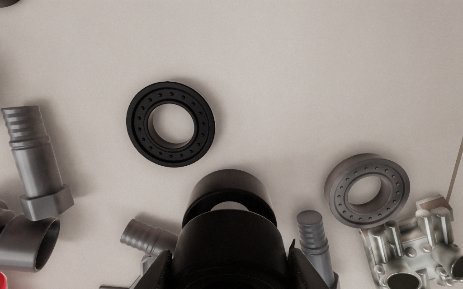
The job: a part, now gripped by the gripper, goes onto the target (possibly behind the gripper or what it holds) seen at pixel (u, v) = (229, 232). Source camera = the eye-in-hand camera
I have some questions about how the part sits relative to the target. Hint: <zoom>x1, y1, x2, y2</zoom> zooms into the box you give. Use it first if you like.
<zoom>140, 89, 340, 289</zoom>
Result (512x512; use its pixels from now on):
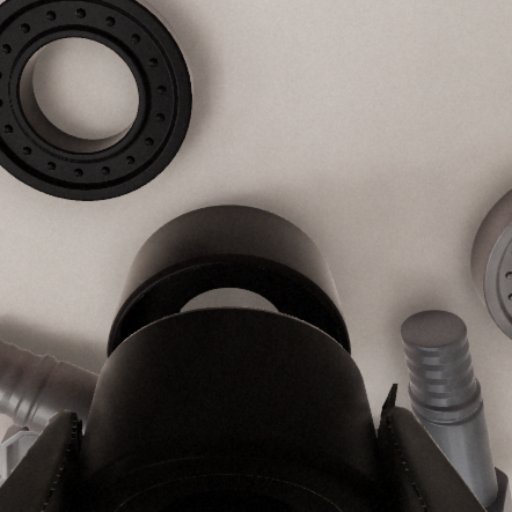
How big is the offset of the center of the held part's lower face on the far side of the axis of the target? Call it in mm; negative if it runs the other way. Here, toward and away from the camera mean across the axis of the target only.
0
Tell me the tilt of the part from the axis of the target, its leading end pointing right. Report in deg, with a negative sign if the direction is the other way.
1
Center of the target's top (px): (229, 366)
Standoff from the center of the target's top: 8 mm
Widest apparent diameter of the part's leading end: 267 px
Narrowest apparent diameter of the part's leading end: 170 px
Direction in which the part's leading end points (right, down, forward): [0.01, -0.52, 0.86]
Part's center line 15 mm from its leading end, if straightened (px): (230, 472)
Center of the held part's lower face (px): (230, 398)
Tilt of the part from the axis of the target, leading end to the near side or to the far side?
Near side
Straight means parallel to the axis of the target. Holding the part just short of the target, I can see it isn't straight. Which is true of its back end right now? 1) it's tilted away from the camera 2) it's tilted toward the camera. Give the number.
1
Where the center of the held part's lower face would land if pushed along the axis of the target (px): (230, 366)
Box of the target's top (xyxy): [106, 257, 351, 461]
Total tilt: 12°
